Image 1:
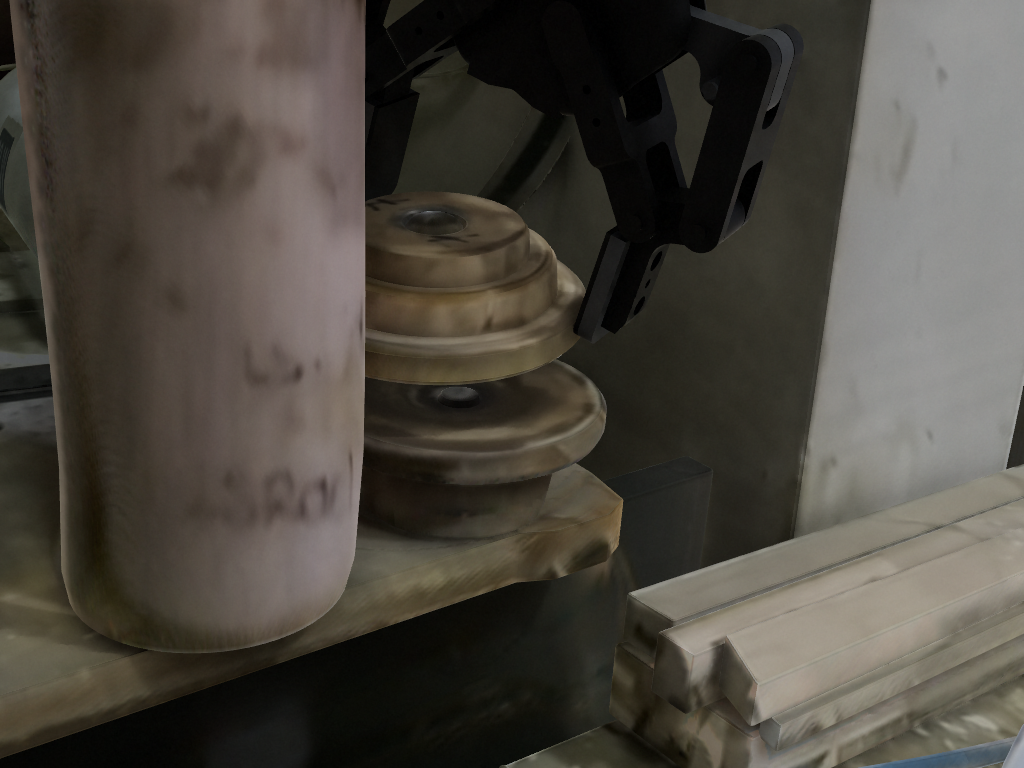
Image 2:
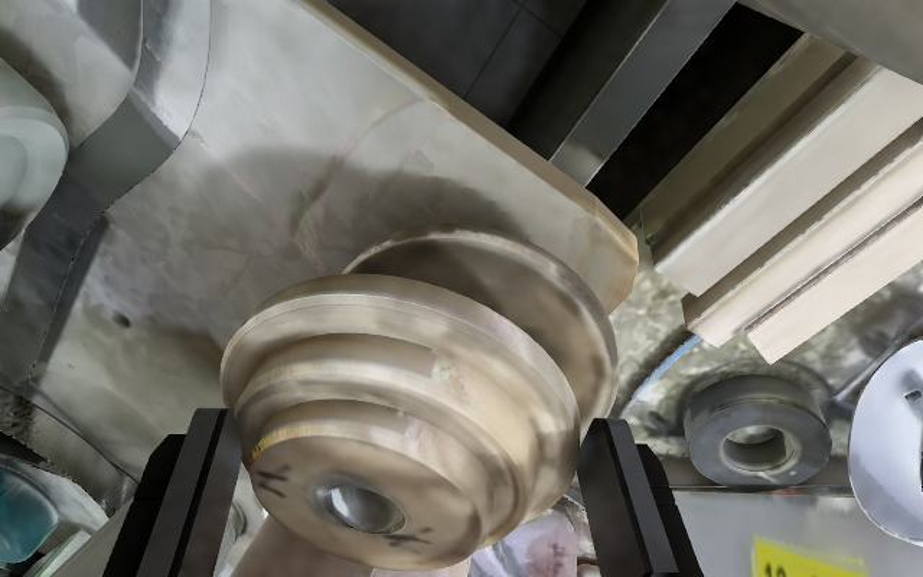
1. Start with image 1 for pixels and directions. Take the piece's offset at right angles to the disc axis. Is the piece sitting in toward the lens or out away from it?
out
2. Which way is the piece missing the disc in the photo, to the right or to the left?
It's missing it to the left.
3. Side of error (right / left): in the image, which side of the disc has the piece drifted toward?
Left
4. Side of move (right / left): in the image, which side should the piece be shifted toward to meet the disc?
Right
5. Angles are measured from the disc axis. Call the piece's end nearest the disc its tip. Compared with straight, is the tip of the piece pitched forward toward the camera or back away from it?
The tip is pitched back away from the camera.
